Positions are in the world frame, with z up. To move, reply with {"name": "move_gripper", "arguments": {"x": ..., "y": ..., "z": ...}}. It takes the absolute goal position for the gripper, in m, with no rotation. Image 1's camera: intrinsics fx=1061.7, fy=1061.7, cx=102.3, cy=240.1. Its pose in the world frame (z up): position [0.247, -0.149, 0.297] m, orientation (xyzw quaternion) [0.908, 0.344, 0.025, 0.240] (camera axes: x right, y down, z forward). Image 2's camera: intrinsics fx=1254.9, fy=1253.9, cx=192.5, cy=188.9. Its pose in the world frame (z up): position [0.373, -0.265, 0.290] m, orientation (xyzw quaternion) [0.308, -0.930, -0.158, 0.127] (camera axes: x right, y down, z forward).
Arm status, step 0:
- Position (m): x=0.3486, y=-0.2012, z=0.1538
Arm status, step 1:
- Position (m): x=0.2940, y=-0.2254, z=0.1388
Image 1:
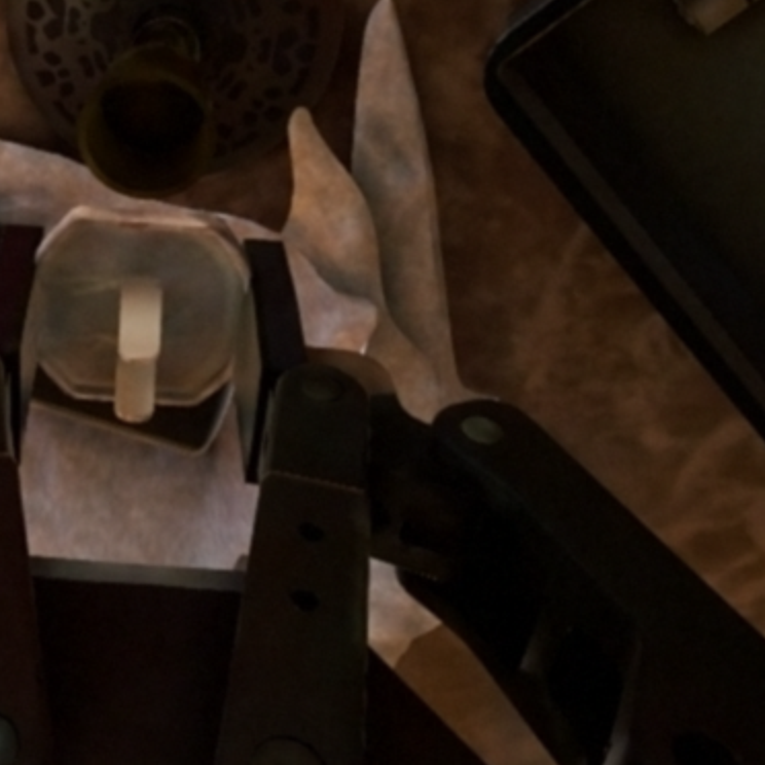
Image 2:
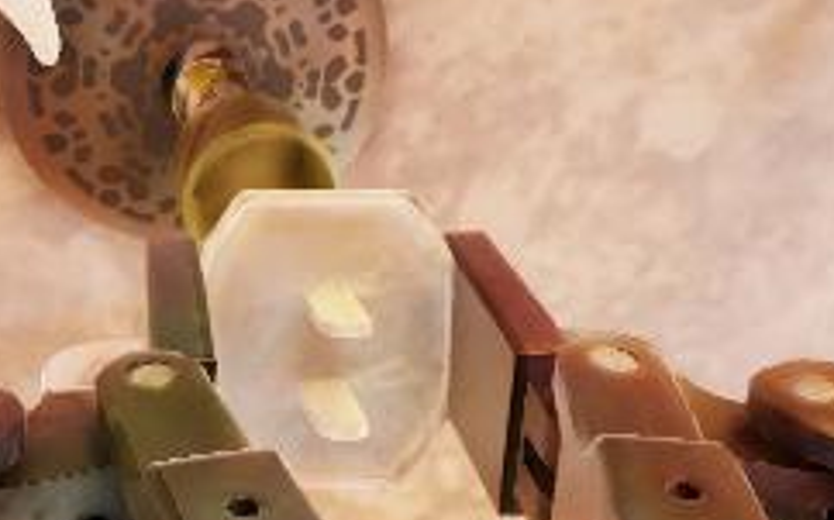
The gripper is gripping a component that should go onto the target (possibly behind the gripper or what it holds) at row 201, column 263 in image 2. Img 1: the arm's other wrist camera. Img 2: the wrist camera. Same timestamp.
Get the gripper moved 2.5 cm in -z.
{"name": "move_gripper", "arguments": {"x": 0.2940, "y": -0.2254, "z": 0.1138}}
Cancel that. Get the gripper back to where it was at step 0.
{"name": "move_gripper", "arguments": {"x": 0.3486, "y": -0.2012, "z": 0.1538}}
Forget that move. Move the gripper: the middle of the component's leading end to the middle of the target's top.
{"name": "move_gripper", "arguments": {"x": 0.2872, "y": -0.2235, "z": 0.0791}}
